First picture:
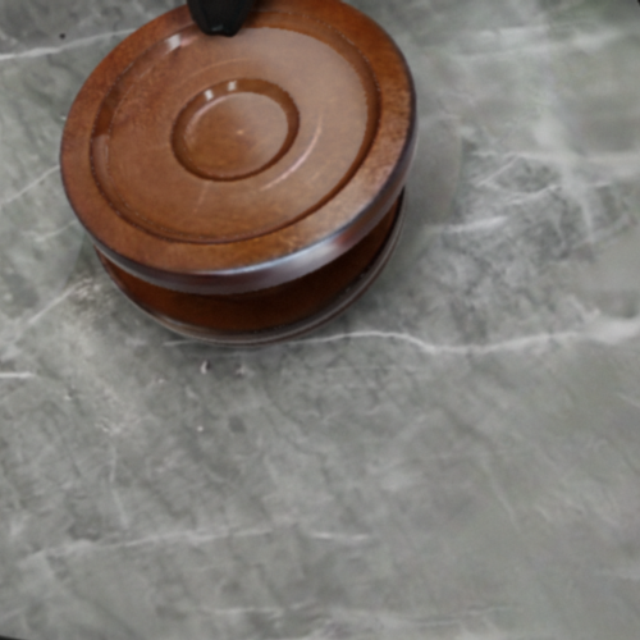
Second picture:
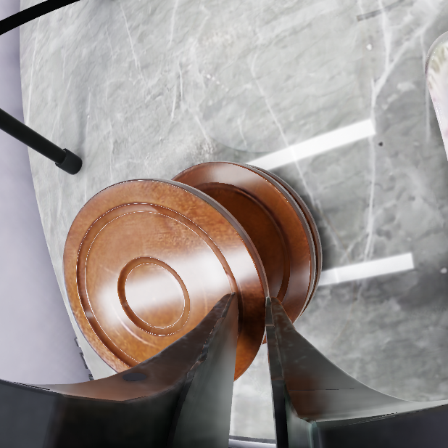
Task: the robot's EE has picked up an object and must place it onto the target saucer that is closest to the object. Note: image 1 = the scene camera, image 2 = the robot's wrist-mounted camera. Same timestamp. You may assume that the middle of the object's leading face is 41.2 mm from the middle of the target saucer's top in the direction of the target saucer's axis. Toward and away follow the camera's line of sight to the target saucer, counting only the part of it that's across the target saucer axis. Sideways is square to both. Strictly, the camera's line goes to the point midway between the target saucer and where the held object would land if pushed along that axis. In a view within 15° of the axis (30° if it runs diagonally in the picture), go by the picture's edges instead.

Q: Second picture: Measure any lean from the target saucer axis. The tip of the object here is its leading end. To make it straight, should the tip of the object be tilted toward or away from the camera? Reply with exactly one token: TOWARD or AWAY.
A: TOWARD

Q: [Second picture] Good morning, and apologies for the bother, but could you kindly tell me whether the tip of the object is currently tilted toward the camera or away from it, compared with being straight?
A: Away

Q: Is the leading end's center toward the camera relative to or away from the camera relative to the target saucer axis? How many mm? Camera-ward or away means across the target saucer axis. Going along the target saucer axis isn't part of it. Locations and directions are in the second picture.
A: 10.7 mm away

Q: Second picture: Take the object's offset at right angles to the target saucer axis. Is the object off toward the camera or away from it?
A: away

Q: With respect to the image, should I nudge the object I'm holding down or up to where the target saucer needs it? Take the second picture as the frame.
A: up
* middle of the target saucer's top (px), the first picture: (240, 180)
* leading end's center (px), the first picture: (240, 146)
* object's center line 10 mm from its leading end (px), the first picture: (233, 125)
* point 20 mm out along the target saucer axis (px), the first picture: (229, 155)
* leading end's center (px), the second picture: (159, 291)
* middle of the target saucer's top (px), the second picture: (216, 260)
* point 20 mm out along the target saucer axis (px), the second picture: (196, 269)
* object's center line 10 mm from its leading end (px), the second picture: (149, 299)
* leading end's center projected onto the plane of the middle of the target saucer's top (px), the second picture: (205, 270)
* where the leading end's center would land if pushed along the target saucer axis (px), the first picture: (263, 198)
